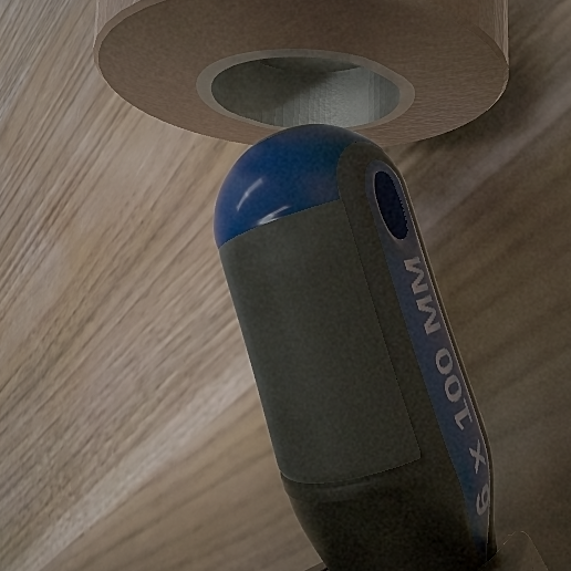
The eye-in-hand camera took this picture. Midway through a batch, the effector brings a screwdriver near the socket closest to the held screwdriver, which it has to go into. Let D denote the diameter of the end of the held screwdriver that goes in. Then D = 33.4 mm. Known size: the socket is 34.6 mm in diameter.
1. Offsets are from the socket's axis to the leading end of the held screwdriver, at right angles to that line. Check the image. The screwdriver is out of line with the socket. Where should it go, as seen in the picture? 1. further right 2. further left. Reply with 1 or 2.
1
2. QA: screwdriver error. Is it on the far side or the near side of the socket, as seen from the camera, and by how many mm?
Near side, 3.7 mm
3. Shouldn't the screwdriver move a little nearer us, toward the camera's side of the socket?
No
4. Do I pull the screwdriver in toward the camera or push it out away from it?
Push it out away from the camera, 3.7 mm.
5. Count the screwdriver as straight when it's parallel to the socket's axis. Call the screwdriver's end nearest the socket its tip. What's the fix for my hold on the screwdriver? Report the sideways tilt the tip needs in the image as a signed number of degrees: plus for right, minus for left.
18°
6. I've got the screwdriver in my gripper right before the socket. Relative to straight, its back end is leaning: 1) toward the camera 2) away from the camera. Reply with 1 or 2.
1
